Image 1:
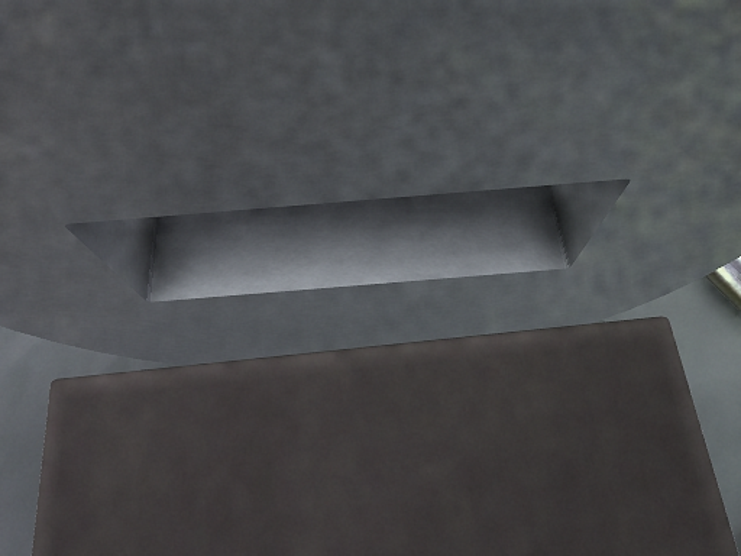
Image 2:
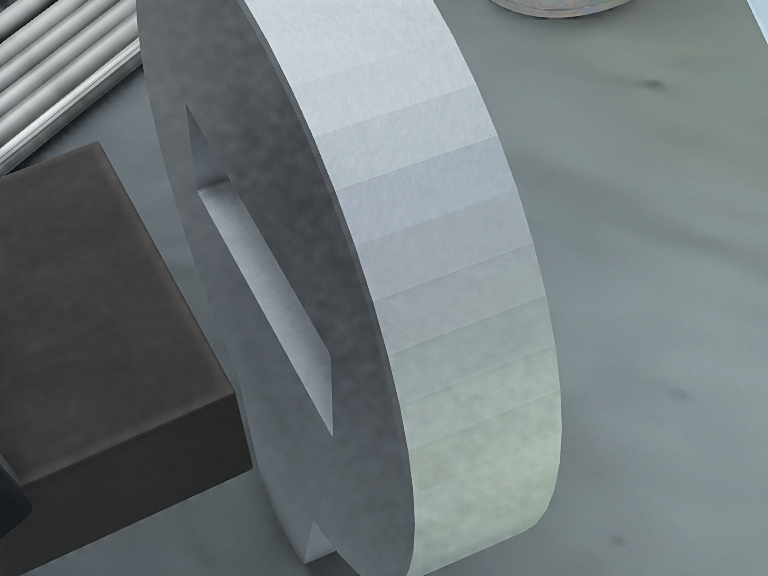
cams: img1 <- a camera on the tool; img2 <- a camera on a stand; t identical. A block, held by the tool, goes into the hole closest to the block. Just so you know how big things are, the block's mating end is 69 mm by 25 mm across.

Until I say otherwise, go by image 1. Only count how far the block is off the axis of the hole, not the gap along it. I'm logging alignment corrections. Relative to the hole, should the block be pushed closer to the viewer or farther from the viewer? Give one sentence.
It should be pushed closer to the viewer.
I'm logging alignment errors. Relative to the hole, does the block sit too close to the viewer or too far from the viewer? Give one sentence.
It sits too far from the viewer.
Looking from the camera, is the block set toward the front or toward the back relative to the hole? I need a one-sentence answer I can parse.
It is set toward the back.
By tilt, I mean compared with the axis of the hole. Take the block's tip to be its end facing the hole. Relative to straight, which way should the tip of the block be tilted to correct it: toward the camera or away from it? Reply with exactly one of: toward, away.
away
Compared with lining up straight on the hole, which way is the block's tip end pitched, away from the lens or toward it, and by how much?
Toward the lens, 3.8°
